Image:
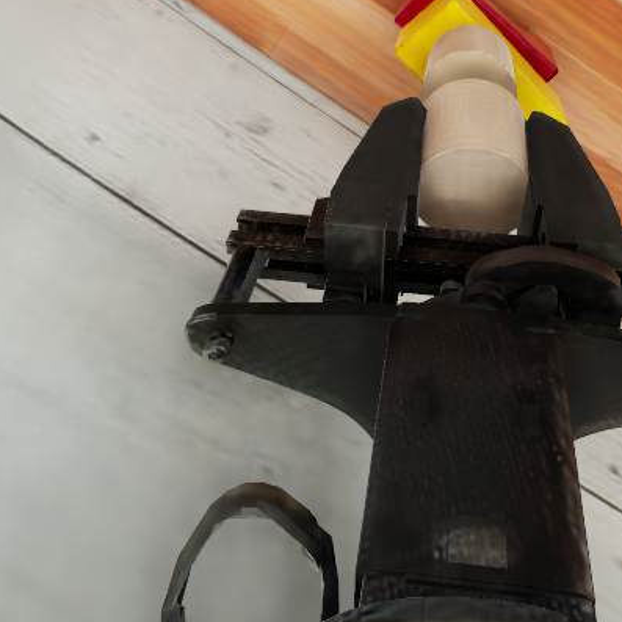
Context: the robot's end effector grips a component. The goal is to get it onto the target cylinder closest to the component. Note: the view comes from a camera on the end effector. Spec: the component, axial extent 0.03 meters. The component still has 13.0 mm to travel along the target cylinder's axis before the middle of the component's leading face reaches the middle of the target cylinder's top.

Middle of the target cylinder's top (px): (468, 96)
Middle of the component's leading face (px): (471, 122)
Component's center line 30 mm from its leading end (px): (472, 197)
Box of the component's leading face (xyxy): [419, 77, 524, 164]
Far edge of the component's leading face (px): (470, 164)
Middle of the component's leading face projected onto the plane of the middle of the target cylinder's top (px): (471, 104)

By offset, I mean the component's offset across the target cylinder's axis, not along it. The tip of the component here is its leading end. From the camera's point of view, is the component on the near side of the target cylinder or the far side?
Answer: The far side.

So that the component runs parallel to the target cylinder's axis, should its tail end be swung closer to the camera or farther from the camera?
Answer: Closer

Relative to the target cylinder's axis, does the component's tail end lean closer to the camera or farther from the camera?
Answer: Farther
